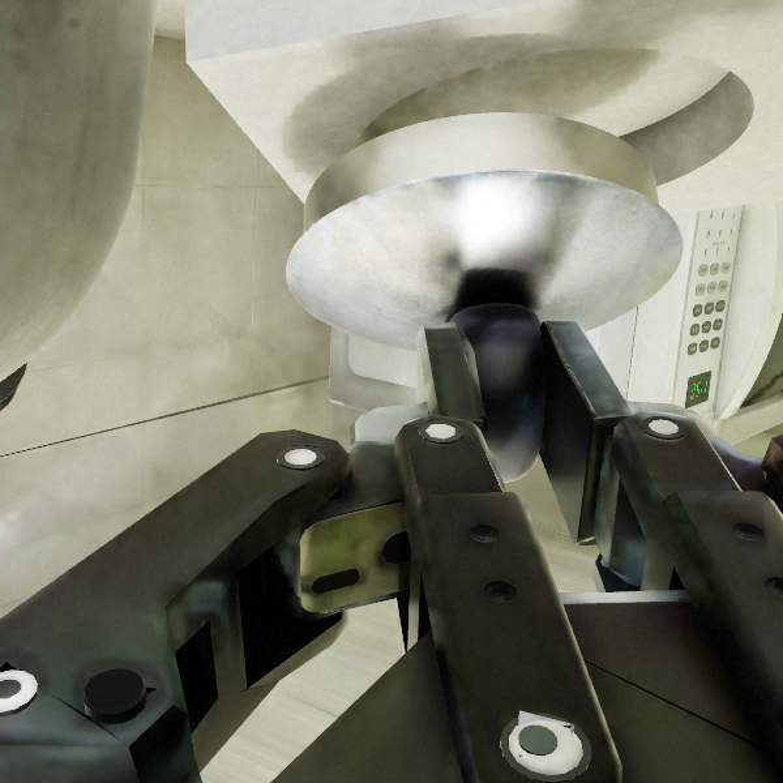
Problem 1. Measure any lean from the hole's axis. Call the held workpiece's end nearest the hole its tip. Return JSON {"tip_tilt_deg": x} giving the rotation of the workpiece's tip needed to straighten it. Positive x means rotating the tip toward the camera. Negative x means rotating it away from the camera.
{"tip_tilt_deg": 10}

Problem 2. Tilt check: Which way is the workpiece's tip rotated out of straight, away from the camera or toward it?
The tip is rotated 10° away from the camera.

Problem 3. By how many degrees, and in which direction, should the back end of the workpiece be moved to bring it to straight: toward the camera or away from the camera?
10°, away from the camera

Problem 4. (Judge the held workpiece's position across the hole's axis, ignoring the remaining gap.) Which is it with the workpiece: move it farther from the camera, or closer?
Move it farther from the camera, 10 mm.

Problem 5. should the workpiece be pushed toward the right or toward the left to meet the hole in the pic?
toward the right

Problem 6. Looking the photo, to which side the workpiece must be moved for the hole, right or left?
Right
